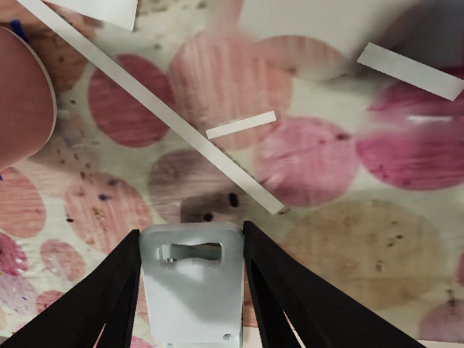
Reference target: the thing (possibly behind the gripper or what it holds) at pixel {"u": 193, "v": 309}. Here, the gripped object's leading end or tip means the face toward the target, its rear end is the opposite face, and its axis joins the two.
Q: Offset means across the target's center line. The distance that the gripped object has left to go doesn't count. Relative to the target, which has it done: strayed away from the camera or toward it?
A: toward

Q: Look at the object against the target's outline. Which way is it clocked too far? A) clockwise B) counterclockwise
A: A

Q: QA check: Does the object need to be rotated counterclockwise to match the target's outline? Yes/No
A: Yes

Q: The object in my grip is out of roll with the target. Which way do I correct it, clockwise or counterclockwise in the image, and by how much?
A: Counterclockwise, by 2°.

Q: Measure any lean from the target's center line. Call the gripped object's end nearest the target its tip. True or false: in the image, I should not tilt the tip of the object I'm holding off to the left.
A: True

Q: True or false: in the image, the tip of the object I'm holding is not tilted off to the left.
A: False
